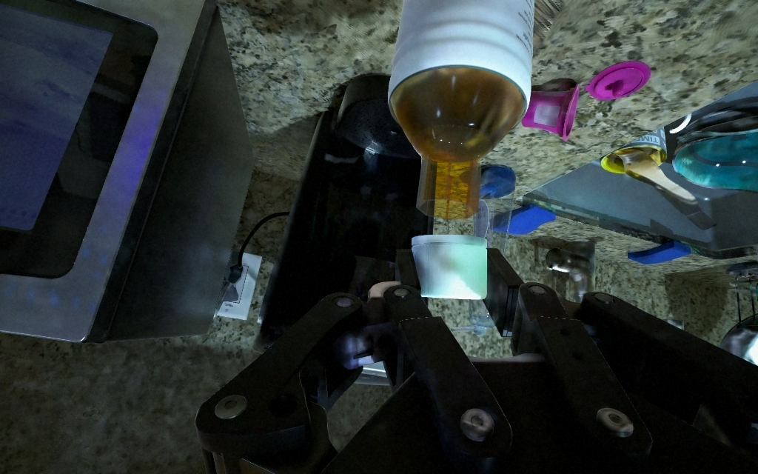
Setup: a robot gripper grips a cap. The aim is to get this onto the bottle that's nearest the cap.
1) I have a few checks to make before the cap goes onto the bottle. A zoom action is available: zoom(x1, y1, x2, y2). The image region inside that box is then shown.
zoom(400, 180, 570, 350)
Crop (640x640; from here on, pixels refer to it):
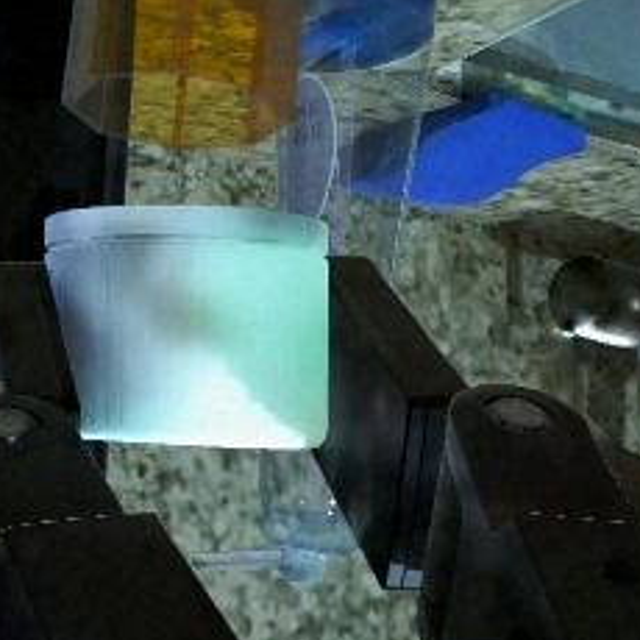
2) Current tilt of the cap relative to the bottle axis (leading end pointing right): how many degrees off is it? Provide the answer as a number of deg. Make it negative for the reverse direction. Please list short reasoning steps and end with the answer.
Leading end at (183, 223)
20 mm back along its center line: (179, 399)
If it were straight, that would be at (165, 395)
The difference has a component of 14.4 px right
At about 9.13 px/mm, that's 14.4 / 9.13 = 1.6 mm
Its tail end leans asin(1.6 / 20) = 5° that way, so its leading end points left
Answer: -5
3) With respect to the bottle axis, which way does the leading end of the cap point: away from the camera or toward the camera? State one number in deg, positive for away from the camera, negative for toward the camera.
-8
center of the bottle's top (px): (175, 112)
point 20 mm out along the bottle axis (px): (157, 276)
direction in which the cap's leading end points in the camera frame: [0.05, -0.99, 0.14]
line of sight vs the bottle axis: 69°
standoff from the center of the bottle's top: 13.4 mm
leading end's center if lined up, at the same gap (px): (163, 221)
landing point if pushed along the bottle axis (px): (194, 114)
